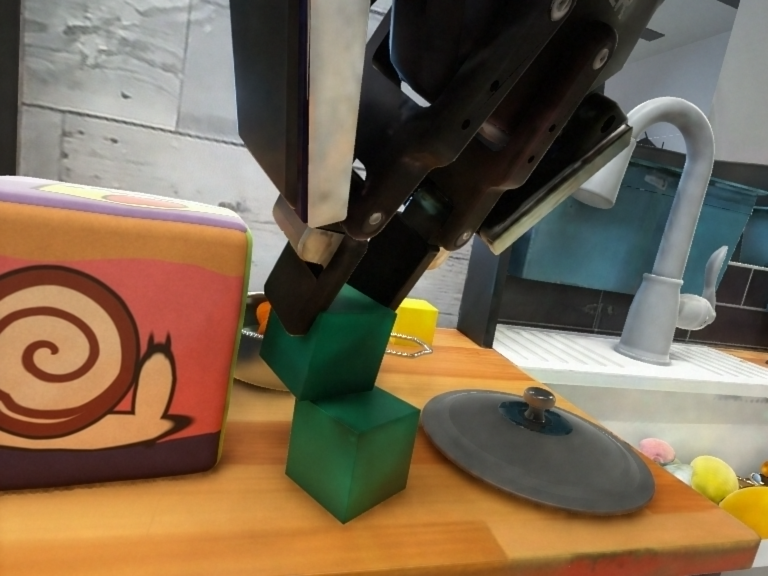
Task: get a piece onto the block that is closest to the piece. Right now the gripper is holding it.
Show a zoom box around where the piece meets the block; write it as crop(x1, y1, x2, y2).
crop(210, 230, 510, 530)
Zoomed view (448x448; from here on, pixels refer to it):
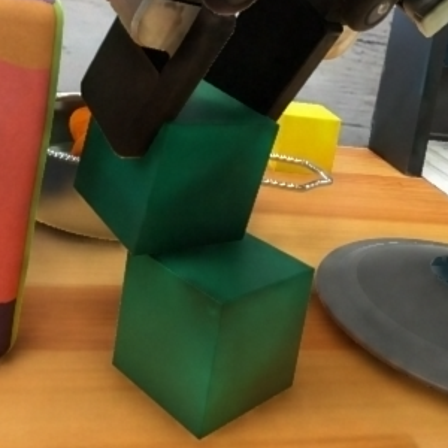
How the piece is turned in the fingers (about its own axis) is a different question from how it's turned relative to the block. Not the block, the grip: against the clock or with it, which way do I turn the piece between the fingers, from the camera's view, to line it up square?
against
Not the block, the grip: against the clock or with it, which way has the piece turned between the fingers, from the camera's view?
with
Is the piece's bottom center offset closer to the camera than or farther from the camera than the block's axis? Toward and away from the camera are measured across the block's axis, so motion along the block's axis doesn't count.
farther
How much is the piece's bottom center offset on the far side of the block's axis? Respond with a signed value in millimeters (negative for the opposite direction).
+10.3
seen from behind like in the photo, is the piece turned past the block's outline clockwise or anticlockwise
clockwise
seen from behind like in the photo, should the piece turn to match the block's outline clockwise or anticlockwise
anticlockwise
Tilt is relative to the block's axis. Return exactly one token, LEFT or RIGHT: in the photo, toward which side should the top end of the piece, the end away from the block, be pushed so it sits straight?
LEFT
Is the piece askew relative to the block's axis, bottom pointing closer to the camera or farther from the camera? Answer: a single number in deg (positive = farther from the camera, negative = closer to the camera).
+6
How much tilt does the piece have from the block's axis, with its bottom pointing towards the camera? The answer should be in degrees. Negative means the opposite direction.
-6
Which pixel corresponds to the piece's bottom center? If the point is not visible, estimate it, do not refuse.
(157, 213)
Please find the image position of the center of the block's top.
(223, 255)
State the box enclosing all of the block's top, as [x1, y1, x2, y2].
[126, 218, 317, 303]
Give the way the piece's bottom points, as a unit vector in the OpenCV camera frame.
[-0.29, 0.92, 0.25]
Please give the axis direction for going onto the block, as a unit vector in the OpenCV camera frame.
[-0.16, 0.97, 0.17]
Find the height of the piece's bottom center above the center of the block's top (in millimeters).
3.1
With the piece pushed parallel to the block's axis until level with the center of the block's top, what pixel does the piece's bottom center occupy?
(155, 226)
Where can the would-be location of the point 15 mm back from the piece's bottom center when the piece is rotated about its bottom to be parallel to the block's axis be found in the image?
(166, 151)
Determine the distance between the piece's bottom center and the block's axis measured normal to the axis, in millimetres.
18.9
